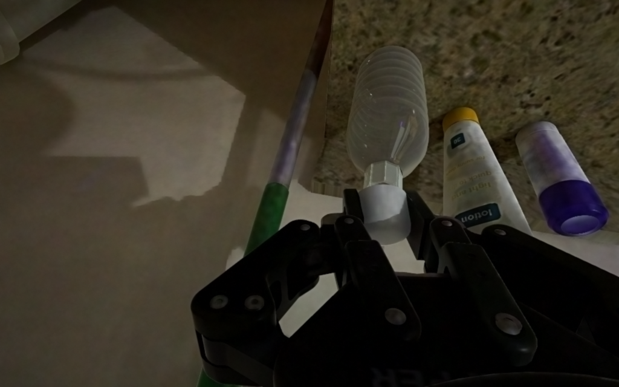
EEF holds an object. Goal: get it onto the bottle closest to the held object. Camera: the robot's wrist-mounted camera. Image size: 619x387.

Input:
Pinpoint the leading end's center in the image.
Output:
(379, 199)
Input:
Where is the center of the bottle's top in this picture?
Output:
(382, 194)
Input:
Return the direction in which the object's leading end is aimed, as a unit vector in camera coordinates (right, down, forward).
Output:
[0.04, -0.82, 0.58]
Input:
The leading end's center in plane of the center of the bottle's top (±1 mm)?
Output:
no
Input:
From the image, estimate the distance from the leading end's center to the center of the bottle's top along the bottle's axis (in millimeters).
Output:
13.7 mm
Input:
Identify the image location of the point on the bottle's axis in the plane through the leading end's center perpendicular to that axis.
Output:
(381, 211)
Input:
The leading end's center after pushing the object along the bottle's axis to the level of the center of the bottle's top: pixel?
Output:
(381, 182)
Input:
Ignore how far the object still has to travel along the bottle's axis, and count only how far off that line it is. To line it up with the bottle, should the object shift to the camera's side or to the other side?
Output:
the other side
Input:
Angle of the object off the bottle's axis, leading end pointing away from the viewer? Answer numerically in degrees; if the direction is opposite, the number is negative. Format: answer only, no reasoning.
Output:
-9
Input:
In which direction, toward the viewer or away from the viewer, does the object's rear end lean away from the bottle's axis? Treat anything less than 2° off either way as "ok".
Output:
away
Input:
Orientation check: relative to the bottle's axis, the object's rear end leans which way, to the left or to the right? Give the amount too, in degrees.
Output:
right, 8°
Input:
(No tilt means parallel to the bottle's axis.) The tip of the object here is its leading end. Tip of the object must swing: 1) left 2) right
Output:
2
